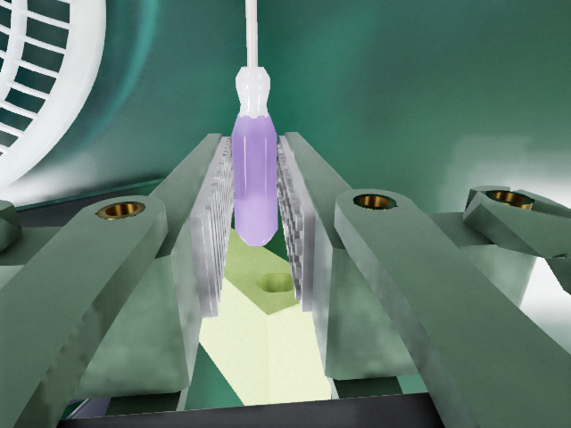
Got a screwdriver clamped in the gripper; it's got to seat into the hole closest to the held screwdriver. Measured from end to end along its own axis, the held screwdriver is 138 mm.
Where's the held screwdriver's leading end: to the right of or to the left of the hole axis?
Left
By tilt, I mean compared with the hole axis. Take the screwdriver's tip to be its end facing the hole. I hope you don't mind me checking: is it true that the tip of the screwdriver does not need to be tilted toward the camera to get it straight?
No
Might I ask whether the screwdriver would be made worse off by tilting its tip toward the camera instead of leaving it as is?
No
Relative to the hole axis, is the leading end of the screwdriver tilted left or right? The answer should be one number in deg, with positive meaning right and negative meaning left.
-1
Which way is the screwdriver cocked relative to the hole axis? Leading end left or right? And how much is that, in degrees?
Left, 1°
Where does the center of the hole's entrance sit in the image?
(277, 282)
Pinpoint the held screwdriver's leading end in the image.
(256, 239)
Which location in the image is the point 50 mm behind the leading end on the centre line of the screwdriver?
(253, 106)
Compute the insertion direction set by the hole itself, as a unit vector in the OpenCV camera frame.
[0.00, 0.96, 0.29]
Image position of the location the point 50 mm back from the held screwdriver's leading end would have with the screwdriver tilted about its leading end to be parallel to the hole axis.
(252, 105)
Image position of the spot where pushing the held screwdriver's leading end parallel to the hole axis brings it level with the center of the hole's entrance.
(258, 282)
